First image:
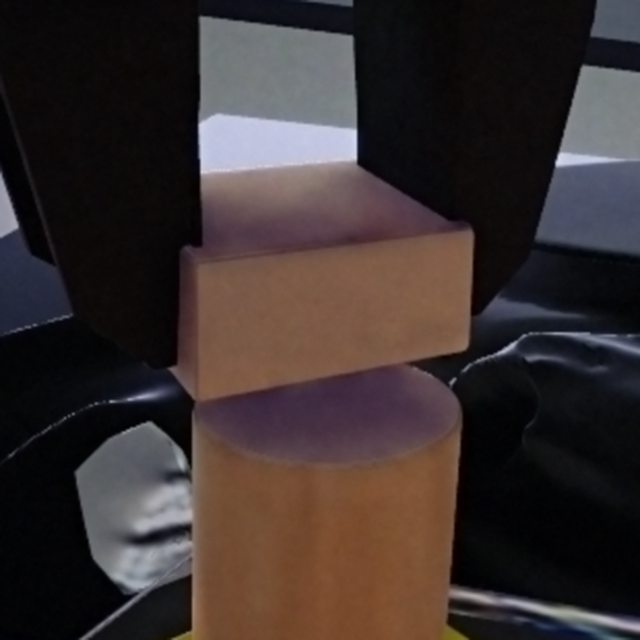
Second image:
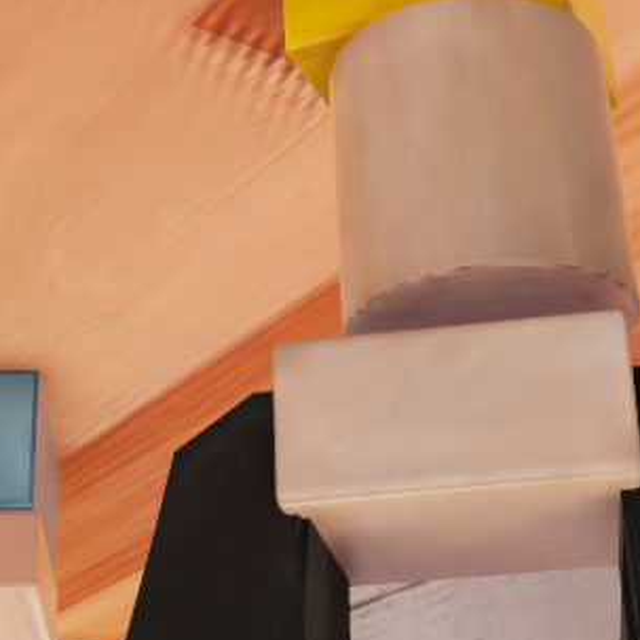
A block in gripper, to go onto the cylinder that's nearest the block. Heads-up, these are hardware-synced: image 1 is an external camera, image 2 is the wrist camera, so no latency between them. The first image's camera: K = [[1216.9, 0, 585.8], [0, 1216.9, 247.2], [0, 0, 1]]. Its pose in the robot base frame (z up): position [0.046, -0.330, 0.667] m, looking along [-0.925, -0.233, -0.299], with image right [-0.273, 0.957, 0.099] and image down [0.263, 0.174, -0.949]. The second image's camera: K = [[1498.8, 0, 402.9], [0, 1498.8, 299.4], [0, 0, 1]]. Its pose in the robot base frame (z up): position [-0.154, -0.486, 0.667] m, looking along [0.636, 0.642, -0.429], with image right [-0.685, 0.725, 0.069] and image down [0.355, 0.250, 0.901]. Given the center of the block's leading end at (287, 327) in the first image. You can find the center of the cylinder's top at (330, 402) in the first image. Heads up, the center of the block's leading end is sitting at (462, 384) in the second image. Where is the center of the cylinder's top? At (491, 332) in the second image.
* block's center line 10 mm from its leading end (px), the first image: (287, 241)
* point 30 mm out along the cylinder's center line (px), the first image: (341, 137)
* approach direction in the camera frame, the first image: [-0.10, 0.95, 0.30]
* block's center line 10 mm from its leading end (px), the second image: (469, 488)
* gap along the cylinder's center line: 7.3 mm
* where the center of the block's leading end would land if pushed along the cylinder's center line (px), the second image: (455, 312)
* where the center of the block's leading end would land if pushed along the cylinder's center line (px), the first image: (285, 387)
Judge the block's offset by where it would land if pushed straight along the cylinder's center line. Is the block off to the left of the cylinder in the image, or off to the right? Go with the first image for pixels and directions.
It's off to the left.
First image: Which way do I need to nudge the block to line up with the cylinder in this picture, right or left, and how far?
Right, 5.0 mm
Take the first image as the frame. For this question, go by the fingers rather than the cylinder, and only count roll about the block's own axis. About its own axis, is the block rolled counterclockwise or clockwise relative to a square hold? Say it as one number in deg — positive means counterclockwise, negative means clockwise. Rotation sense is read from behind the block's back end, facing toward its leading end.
0.7
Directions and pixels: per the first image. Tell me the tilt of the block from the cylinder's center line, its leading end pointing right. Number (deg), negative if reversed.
1.1
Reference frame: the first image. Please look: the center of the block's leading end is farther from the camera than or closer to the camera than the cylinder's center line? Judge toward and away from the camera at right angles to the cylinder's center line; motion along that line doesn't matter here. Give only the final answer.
farther
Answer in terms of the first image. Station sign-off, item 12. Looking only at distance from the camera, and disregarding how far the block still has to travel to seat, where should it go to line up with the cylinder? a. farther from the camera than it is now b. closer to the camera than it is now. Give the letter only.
b
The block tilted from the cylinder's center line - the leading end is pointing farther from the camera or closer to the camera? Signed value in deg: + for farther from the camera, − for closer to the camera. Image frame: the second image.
-0.4
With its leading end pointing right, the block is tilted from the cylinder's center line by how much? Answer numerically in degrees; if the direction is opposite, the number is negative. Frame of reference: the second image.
1.4
